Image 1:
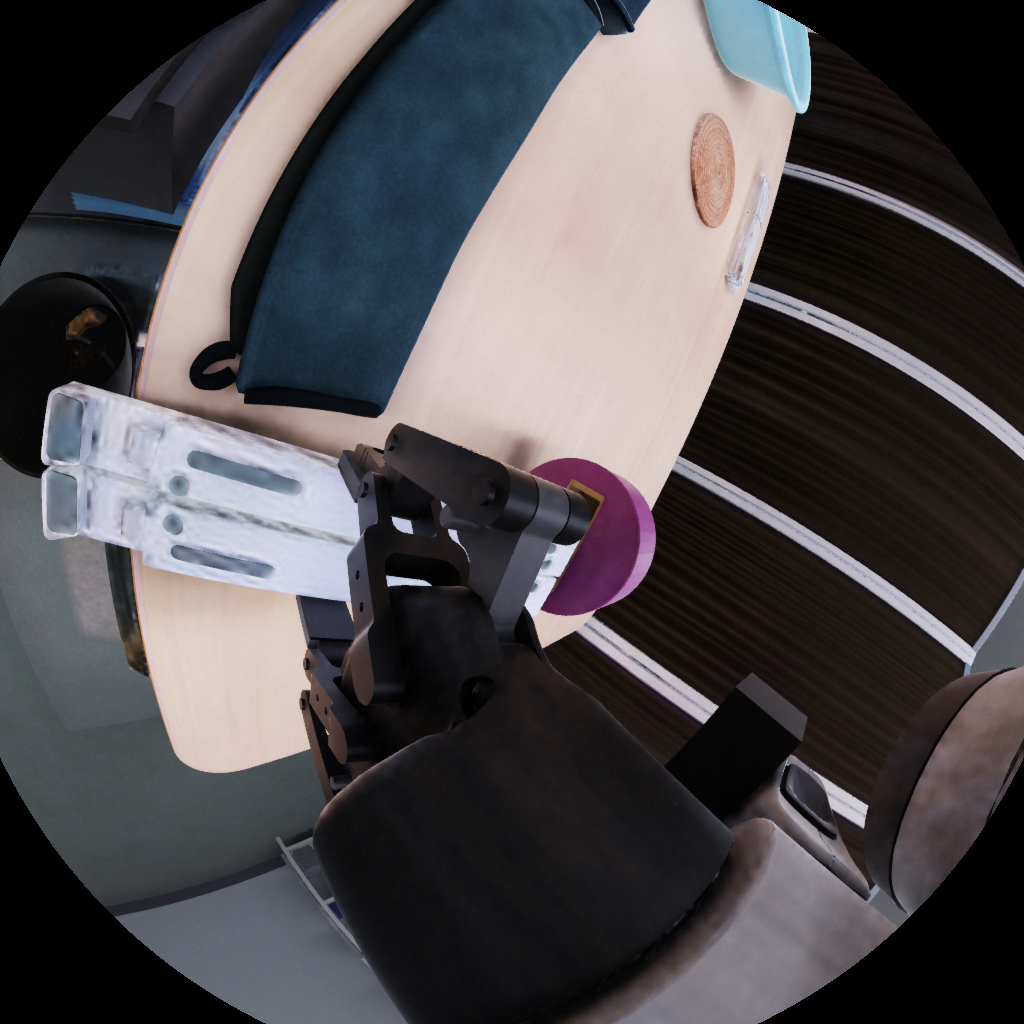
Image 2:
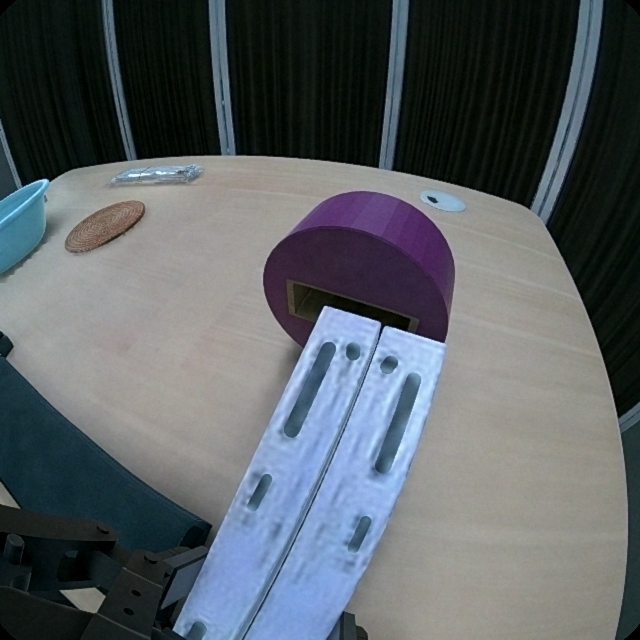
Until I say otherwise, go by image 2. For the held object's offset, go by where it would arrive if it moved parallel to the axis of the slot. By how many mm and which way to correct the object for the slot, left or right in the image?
20.2 mm left
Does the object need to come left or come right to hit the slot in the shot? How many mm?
Left, 20.2 mm
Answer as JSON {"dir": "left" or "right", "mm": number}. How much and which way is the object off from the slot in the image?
{"dir": "right", "mm": 20.2}
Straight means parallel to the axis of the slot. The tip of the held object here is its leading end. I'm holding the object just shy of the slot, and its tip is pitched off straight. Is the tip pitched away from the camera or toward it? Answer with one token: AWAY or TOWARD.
TOWARD
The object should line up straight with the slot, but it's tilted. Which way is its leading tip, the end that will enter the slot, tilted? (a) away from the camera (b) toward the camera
b
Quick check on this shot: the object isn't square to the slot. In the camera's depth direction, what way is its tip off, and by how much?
Toward the camera, 16°
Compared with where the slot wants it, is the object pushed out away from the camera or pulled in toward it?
Pulled in
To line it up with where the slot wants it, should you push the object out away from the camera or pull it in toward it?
Push out
